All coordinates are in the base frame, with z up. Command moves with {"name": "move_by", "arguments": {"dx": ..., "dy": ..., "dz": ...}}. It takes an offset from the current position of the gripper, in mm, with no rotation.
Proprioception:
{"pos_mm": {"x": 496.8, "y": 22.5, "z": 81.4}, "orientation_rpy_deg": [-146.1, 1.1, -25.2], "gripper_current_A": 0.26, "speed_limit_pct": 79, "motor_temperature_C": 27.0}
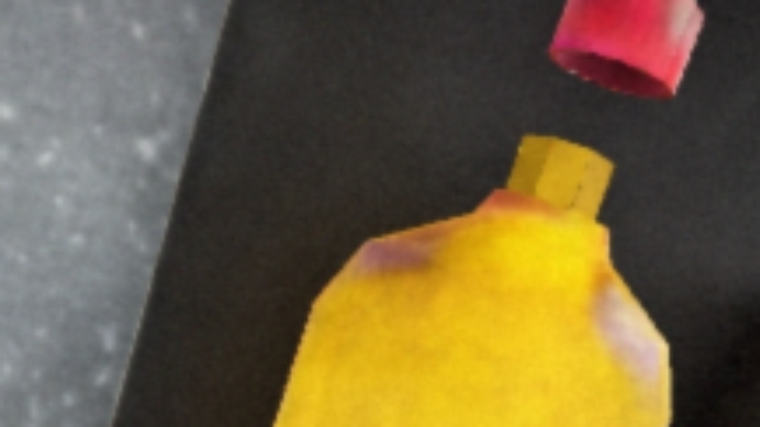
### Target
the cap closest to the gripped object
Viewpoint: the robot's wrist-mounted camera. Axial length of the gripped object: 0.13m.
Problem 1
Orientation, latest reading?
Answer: [-146.1, 1.1, -25.2]

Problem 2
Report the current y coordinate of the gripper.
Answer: 22.5 mm
